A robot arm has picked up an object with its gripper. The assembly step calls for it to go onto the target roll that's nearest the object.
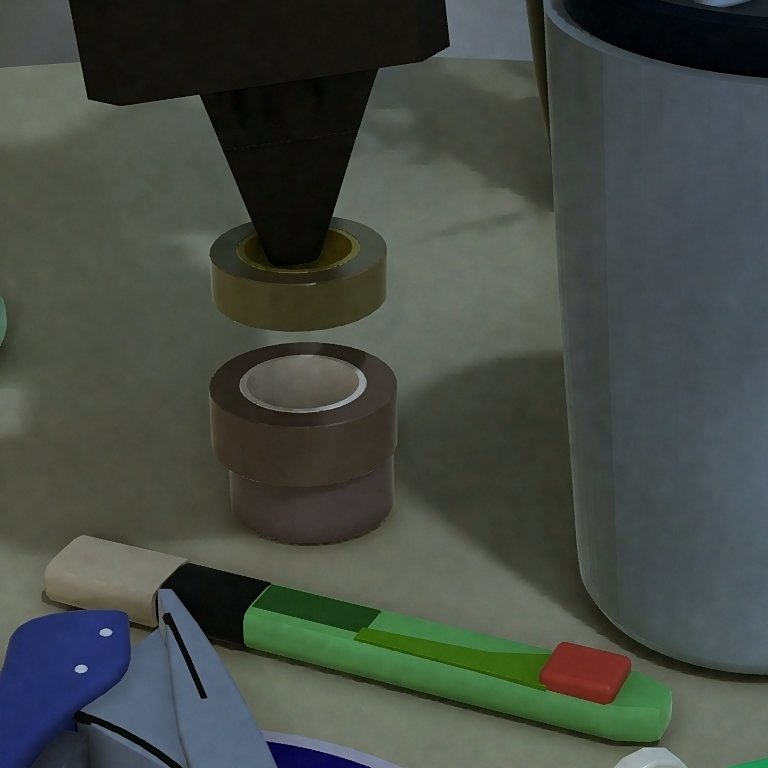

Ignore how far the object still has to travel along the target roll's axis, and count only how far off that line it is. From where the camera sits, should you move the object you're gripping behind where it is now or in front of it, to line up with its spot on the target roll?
In front

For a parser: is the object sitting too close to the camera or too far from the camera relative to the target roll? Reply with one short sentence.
It is too far from the camera.
